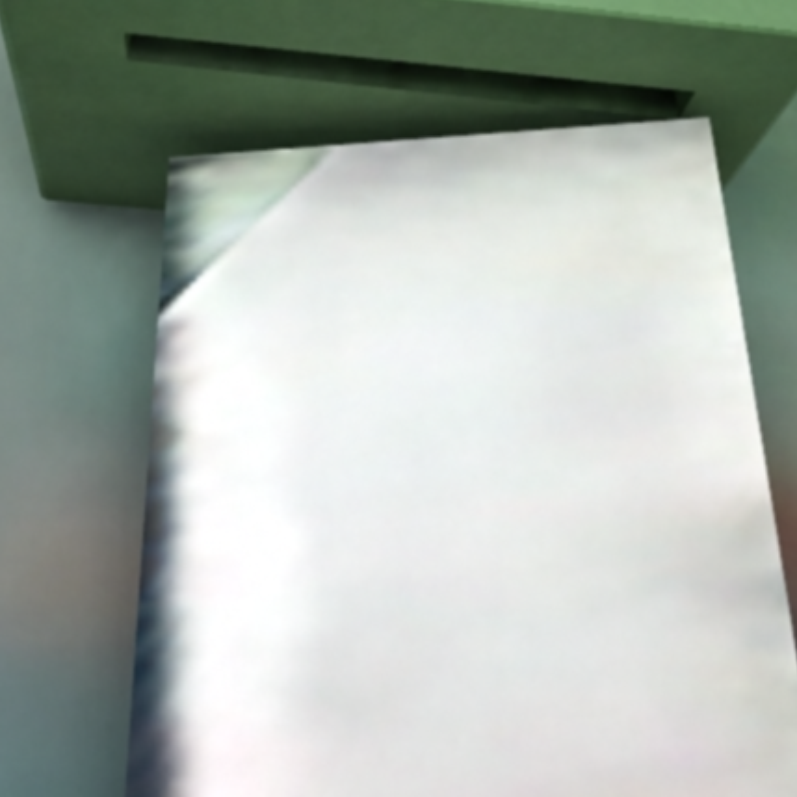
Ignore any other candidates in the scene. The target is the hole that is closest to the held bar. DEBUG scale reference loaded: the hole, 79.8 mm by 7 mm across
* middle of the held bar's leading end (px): [435, 146]
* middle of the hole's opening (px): [413, 78]
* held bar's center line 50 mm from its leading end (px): [450, 484]
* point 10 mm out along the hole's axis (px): [412, 137]
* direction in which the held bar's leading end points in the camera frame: [-0.02, -0.90, 0.44]
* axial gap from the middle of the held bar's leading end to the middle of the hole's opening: 4.2 mm
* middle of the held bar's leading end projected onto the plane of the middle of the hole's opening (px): [435, 123]
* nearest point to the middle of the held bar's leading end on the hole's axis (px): [413, 102]

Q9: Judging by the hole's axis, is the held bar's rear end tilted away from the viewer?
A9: yes

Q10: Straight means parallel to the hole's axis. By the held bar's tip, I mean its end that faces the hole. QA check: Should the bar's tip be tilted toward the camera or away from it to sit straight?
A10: The tip should be tilted 3° away from the camera.

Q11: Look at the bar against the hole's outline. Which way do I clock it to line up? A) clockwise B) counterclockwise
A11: A

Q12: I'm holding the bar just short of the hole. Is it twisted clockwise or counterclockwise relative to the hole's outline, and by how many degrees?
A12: Counterclockwise, 14 degrees.

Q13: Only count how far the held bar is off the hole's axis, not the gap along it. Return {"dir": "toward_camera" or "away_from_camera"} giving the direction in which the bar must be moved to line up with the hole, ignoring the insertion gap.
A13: {"dir": "toward_camera"}

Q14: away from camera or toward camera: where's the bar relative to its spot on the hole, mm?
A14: away from camera, 11.2 mm

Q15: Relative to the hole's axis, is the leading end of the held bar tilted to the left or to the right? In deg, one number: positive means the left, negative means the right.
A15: 2

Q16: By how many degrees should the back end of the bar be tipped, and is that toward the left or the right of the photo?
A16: 2°, toward the left.
